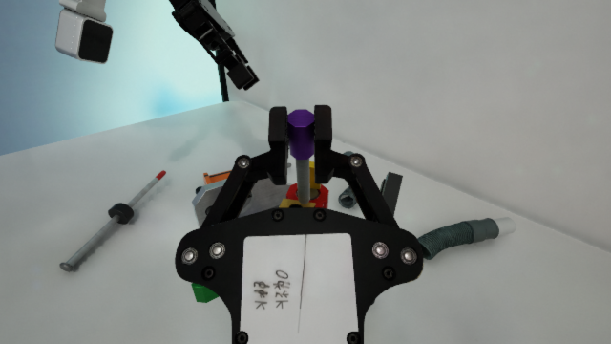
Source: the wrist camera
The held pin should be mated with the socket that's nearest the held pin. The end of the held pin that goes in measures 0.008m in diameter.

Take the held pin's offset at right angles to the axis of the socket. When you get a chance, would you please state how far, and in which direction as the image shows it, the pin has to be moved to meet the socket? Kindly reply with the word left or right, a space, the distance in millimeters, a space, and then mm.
left 5.7 mm

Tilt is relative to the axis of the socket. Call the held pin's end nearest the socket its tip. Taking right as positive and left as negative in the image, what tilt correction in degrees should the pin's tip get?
-2°

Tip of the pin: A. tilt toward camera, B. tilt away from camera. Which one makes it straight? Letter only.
A

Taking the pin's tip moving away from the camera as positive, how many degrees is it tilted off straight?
20°

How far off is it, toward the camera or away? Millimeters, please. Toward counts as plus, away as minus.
-2.3 mm
